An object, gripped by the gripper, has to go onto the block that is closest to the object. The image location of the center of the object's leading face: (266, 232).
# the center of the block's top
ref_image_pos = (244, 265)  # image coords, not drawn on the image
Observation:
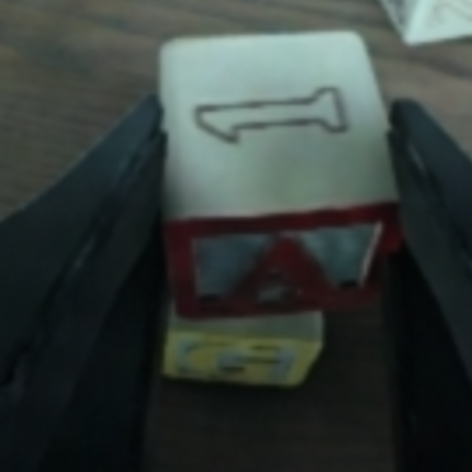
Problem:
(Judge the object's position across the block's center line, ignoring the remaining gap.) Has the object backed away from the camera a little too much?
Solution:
No

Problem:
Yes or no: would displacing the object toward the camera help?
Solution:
No

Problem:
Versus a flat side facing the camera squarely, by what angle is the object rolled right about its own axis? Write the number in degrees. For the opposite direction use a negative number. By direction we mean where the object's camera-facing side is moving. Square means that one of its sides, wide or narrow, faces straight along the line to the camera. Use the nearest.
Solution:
+11

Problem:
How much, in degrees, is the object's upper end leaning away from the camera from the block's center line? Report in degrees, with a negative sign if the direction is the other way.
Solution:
+1

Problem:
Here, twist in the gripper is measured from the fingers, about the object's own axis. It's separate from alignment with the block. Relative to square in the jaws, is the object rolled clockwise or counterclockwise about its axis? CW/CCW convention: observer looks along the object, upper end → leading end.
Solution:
counterclockwise

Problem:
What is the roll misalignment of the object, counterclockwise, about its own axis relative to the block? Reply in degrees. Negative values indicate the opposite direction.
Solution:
+8

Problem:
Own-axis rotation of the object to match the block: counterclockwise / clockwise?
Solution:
clockwise

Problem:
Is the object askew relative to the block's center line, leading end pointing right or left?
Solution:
right

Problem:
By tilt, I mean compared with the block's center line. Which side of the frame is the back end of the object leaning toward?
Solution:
Left
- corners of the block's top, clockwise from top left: (176, 191), (319, 205), (322, 343), (158, 330)
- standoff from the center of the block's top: 23.7 mm
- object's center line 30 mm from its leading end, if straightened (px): (293, 119)
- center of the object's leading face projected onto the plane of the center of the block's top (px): (251, 290)
